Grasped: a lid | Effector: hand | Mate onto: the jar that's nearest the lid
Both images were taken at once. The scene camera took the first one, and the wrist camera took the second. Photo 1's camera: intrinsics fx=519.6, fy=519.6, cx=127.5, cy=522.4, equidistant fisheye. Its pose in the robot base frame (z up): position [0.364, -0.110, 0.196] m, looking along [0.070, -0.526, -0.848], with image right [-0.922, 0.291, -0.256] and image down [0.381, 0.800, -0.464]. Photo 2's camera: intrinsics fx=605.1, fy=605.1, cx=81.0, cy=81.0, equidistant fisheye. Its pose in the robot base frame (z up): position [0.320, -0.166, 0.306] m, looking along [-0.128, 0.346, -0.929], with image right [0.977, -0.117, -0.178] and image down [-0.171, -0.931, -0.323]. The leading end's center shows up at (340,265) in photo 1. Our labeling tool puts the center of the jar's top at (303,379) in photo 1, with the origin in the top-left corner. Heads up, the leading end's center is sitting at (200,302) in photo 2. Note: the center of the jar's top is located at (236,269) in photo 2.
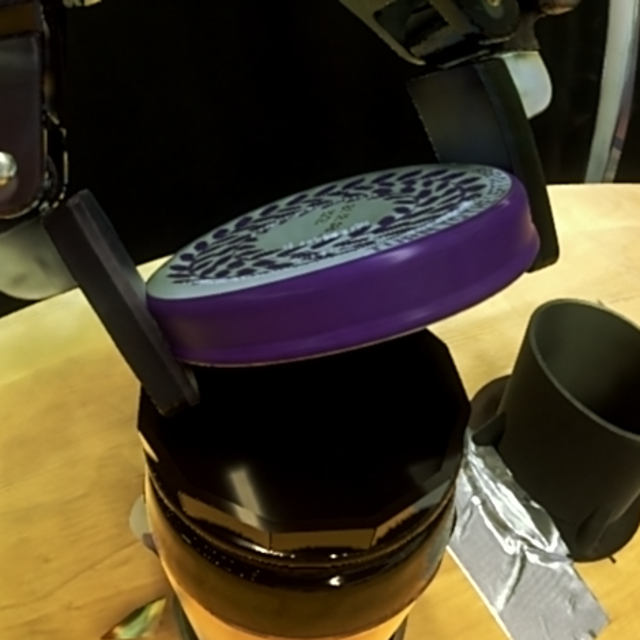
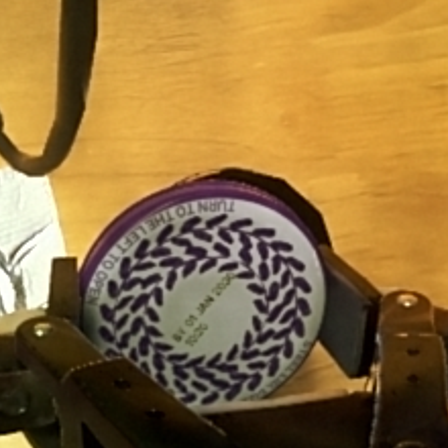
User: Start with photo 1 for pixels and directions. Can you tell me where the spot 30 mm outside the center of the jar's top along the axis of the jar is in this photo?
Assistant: (299,228)

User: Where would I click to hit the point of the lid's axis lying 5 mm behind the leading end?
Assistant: (329,237)

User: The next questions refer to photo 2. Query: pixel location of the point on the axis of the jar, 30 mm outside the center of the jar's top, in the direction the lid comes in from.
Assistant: (245,267)

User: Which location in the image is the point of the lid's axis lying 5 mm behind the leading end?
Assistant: (204,310)

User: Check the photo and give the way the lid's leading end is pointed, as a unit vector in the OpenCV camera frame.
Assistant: [-0.02, -0.08, 1.00]

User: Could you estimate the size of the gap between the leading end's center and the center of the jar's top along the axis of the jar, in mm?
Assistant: 15.9 mm

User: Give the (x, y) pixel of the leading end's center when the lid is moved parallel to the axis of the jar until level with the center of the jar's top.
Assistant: (200,300)

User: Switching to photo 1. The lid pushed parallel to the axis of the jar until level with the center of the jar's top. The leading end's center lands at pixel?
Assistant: (337,335)

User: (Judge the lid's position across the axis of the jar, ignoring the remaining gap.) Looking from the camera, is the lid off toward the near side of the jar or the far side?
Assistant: Far side

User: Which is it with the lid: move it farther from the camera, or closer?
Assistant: Move it closer to the camera, 12.2 mm.

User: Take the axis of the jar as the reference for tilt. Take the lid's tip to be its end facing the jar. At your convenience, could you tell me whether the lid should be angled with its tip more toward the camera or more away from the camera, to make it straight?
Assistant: Away

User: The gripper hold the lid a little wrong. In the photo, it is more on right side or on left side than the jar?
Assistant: Right side
